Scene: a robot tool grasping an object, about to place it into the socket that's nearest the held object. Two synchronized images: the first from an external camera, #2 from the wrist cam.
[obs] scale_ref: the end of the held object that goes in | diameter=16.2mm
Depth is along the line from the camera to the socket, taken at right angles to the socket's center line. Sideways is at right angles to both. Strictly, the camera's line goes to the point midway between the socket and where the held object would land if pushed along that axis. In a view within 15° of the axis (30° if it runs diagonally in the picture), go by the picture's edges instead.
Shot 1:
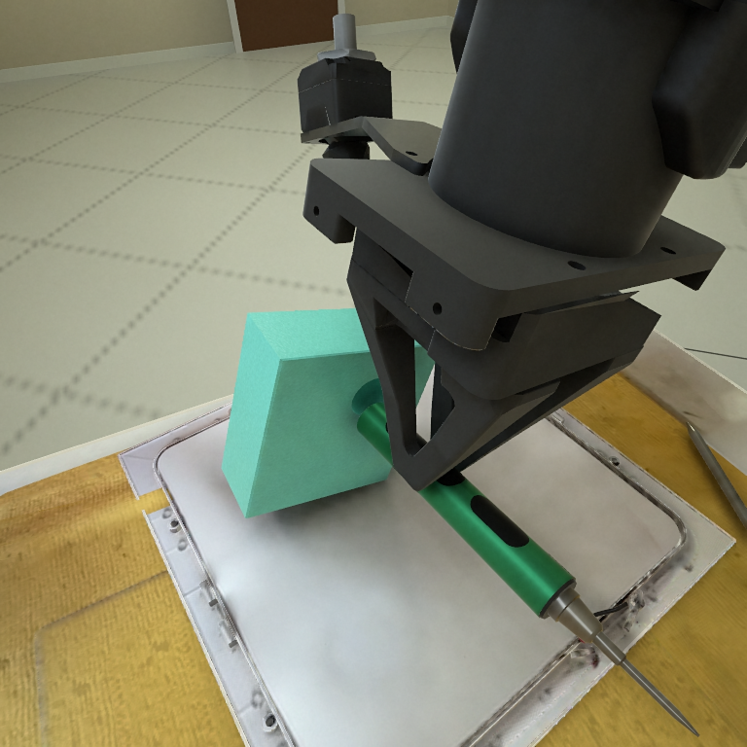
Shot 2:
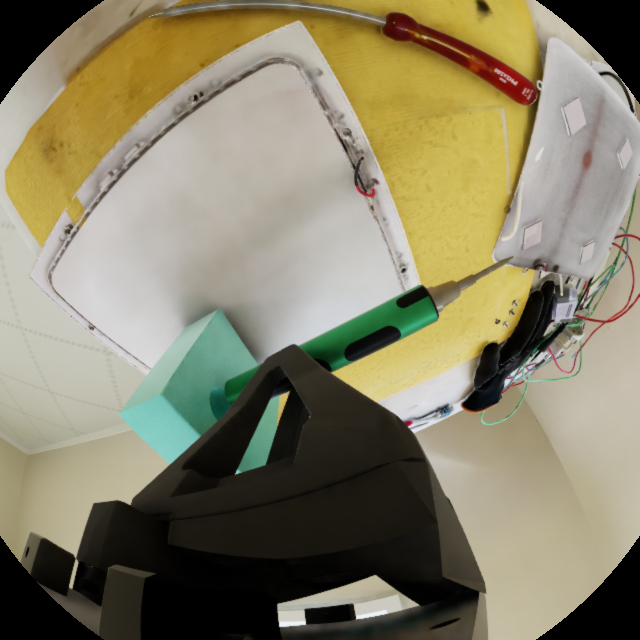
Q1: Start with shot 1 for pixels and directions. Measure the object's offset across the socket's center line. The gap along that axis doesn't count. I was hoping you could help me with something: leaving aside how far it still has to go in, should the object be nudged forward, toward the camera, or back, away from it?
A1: forward
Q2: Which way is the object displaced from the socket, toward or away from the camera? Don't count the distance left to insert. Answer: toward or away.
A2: away
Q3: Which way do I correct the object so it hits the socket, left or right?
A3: right
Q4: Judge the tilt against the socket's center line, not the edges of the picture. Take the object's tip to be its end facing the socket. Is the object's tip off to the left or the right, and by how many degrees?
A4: The left, 6°
